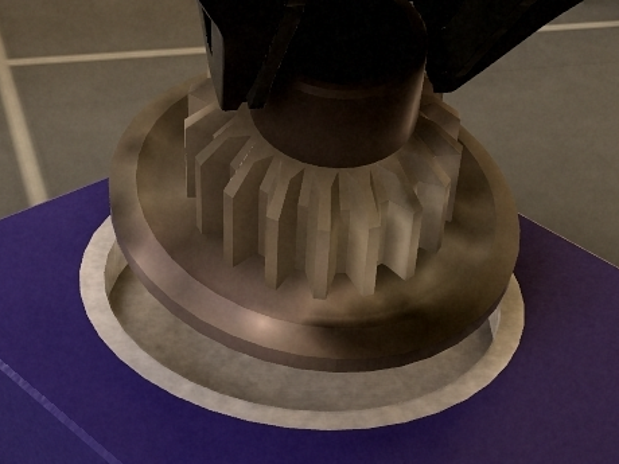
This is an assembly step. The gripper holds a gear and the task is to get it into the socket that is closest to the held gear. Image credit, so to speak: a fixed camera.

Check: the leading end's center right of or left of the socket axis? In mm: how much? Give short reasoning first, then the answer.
Leading end at [315, 215], socket at [305, 278]
Gap along the axis ≈ 15.8 mm
Pushed straight in, it lands at [310, 279]
Its miss has a component of 5.6 px right
Scale that way ≈ 4.83 px/mm
Offset = 5.6 / 4.83 = 1.2 mm
So: Right, 1.2 mm
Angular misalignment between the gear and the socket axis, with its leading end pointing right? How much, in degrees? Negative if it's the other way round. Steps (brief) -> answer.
Leading end at [315, 215]
30 mm back along its center line: [334, 99]
If it were straight, that would be at [326, 78]
The difference has a component of 8.9 px right
At about 5.52 px/mm, that's 8.9 / 5.52 = 1.6 mm
Its top leans asin(1.6 / 30) = 3° that way, so its leading end points left
So: -3
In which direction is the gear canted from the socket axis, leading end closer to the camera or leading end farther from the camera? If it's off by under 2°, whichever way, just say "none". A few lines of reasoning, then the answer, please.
If it were straight, the gear would be seen about 57° from end-on
It's seen about 45° from end-on
Its top leans 57 - 45 = 12° closer to the camera, so its leading end points farther from the camera
So: Farther
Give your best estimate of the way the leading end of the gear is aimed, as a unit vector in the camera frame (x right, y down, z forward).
[-0.16, 0.63, 0.76]
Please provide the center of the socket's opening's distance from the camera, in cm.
24.4 cm
